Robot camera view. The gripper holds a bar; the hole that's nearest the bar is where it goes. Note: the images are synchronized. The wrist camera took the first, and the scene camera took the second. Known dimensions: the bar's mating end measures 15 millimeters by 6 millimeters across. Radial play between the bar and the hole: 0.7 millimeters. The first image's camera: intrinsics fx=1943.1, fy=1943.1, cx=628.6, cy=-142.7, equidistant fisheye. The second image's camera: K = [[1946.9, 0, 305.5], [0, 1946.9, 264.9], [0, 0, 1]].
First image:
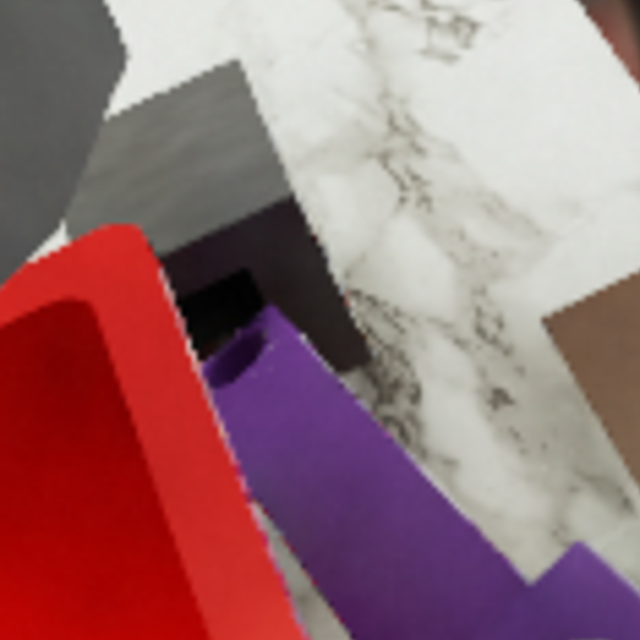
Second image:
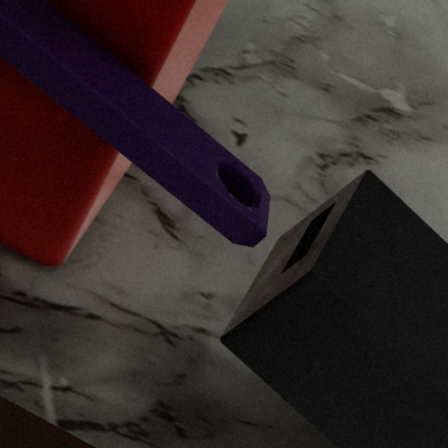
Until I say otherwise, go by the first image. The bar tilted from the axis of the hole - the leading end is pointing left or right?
Left
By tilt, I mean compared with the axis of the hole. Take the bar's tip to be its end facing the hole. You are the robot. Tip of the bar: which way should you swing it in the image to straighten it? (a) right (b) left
a
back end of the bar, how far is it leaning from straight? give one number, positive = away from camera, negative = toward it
-5°
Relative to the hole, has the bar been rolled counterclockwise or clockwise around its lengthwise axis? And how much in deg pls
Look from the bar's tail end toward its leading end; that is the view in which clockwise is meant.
Counterclockwise, 15 deg
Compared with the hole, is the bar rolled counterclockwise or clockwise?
Counterclockwise
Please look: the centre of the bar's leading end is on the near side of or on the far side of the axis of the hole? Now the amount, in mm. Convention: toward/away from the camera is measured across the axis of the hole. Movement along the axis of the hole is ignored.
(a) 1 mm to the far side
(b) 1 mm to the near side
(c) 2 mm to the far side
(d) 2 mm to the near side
c
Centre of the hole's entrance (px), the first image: (200, 318)
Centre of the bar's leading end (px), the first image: (234, 353)
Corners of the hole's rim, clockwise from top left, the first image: (129, 321), (247, 267), (271, 314), (154, 368)
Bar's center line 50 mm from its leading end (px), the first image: (357, 508)
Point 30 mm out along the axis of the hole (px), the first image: (229, 428)
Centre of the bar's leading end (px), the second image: (262, 222)
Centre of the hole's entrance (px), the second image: (308, 237)
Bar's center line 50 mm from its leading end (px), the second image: (38, 40)
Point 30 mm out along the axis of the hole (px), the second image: (182, 120)
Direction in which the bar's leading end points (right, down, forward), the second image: [0.72, 0.59, 0.36]
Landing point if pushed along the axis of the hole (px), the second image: (294, 252)
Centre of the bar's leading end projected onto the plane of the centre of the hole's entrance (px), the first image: (227, 326)
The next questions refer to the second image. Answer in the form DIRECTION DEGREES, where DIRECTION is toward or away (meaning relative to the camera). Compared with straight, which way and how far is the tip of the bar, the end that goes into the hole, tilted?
away 9
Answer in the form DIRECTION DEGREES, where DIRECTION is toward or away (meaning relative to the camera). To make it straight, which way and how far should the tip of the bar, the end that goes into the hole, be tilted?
toward 9
